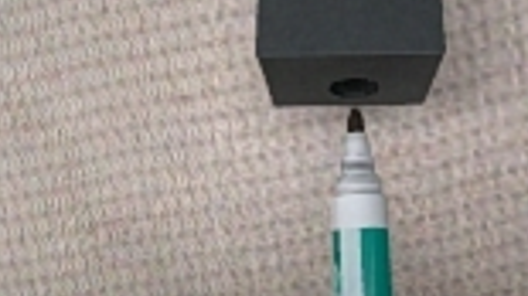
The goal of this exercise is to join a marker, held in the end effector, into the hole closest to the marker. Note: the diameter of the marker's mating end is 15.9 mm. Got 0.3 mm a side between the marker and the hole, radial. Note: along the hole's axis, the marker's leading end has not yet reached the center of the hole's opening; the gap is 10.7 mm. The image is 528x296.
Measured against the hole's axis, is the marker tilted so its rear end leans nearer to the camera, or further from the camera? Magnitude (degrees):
Further, 2°

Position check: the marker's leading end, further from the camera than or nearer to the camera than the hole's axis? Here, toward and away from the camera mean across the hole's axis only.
Nearer
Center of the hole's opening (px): (354, 88)
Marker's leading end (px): (354, 108)
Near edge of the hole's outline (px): (354, 78)
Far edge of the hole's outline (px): (354, 97)
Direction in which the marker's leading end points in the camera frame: [-0.04, -0.96, 0.29]
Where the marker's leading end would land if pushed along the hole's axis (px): (353, 75)
